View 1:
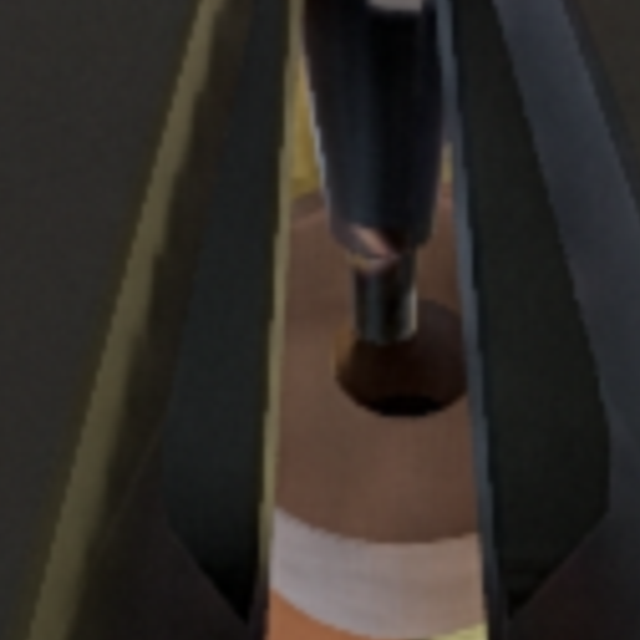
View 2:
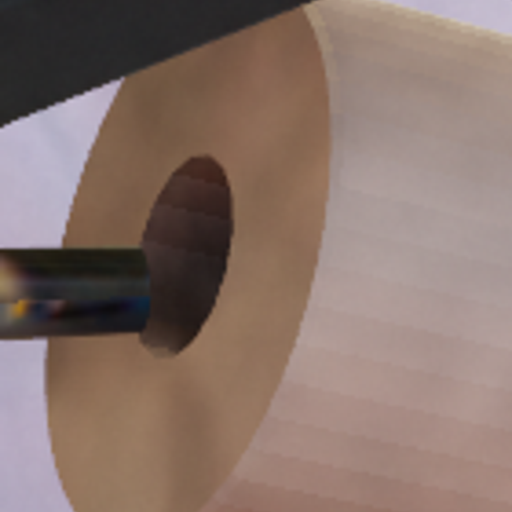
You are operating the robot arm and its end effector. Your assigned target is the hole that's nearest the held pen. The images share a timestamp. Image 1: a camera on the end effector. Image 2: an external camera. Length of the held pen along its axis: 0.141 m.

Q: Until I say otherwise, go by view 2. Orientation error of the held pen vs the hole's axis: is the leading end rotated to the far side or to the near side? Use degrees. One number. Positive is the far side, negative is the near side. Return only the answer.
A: -9
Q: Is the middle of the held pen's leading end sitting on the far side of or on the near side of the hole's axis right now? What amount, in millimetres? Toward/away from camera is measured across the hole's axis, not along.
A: 0.5 mm to the near side
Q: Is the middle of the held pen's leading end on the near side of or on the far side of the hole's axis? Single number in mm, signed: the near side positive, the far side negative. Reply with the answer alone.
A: 0.5
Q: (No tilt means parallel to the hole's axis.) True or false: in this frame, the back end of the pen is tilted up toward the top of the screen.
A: False
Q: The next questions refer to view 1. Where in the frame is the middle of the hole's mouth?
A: (405, 356)
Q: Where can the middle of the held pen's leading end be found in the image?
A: (384, 323)
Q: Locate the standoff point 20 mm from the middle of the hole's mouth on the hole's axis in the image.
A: (404, 233)
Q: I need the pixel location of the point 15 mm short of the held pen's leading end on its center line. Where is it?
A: (382, 193)
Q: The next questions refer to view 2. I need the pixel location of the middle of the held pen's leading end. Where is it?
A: (139, 290)
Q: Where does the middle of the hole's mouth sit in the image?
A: (182, 256)
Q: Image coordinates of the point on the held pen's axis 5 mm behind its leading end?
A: (60, 291)
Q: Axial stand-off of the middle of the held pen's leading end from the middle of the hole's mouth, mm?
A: 2.5 mm
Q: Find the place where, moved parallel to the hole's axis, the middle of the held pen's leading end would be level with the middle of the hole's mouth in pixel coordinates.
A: (175, 298)
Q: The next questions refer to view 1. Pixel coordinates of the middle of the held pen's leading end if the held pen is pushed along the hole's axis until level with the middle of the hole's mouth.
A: (384, 337)
